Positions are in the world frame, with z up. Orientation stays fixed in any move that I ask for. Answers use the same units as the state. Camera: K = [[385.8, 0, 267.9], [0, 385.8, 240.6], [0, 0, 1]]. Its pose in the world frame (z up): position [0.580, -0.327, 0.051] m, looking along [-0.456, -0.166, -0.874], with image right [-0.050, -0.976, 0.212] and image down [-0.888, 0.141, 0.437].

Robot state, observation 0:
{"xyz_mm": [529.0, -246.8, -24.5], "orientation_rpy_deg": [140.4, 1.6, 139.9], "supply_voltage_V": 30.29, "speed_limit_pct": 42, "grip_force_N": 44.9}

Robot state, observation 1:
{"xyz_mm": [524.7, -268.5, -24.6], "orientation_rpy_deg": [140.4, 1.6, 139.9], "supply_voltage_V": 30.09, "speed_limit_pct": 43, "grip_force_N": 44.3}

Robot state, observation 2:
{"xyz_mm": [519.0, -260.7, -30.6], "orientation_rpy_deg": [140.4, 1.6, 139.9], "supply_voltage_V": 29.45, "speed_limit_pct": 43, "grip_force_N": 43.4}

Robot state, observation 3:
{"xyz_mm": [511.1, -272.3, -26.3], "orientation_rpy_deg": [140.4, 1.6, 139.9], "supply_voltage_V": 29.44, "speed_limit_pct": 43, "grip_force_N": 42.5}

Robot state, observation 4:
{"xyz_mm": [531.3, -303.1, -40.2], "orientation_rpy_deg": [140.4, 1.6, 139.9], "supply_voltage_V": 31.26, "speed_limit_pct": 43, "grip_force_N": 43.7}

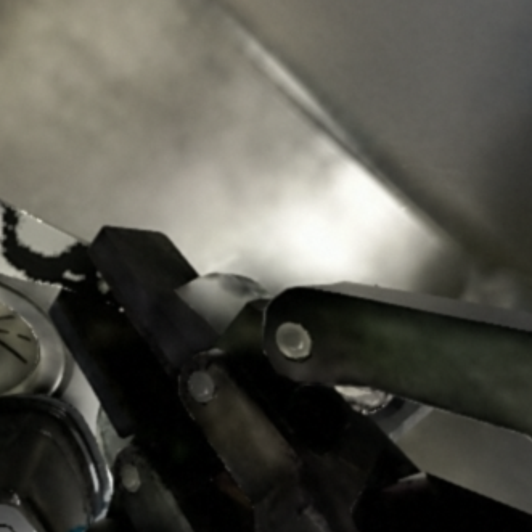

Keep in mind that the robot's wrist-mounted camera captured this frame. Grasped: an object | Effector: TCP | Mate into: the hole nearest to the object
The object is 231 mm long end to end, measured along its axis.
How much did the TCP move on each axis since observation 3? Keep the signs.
[20.2, -30.8, -13.9]

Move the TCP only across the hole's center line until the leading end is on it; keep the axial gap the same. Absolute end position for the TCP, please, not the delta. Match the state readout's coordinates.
[529.5, -300.9, -40.8]
